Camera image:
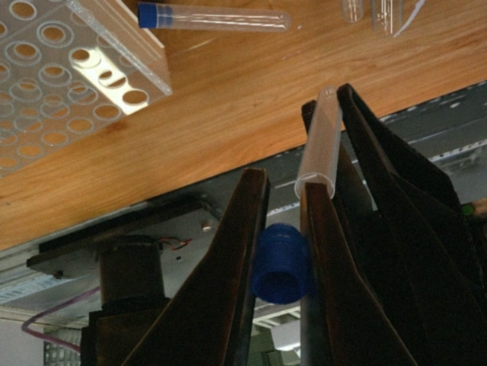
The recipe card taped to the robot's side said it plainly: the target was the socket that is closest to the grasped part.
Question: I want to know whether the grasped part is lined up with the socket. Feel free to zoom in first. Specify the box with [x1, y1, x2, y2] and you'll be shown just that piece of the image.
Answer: [200, 140, 400, 340]
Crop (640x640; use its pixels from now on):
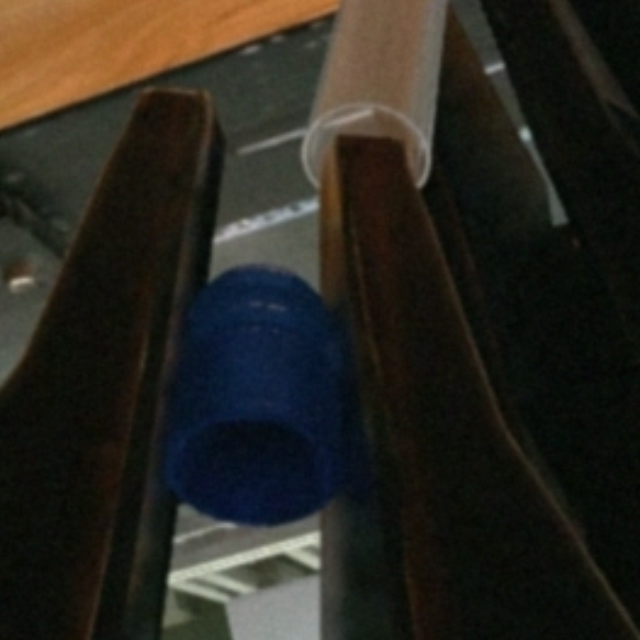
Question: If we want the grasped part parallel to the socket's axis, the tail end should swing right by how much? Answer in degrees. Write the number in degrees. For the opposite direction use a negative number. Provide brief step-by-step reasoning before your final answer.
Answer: Leading end at (260, 305)
10 mm back along its center line: (255, 400)
If it were straight, that would be at (238, 390)
The difference has a component of 18.3 px right
At about 13.4 px/mm, that's 18.3 / 13.4 = 1.4 mm
Its tail end leans asin(1.4 / 10) = 8° that way, so its leading end points left
Answer: -8
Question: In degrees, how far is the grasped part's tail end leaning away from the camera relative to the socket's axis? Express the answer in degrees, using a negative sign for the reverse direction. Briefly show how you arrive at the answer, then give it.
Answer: If it were straight, the grasped part would be seen about 41° from end-on
It's seen about 45° from end-on
Its tail end leans 45 - 41 = 4° farther from the camera, so its leading end points closer to the camera
Answer: 4
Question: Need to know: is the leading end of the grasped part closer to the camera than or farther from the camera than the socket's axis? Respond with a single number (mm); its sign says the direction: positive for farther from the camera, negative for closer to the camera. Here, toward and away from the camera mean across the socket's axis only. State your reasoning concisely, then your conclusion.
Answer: Leading end at (260, 305), socket at (365, 158)
Gap along the axis ≈ 25.8 mm
Pushed straight in, it lands at (303, 132)
Its miss has a component of 12.5 px closer to the camera
Scale that way ≈ 8.74 px/mm
Offset = 12.5 / 8.74 = 1.4 mm
Answer: -1.4
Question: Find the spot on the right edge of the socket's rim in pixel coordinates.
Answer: (424, 170)
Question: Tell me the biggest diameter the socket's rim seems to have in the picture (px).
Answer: 121
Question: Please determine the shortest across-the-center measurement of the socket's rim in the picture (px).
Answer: 99
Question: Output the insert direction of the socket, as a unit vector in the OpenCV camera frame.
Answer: [0.23, -0.54, 0.81]
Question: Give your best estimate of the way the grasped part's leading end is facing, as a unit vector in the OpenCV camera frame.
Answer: [0.10, -0.62, 0.78]
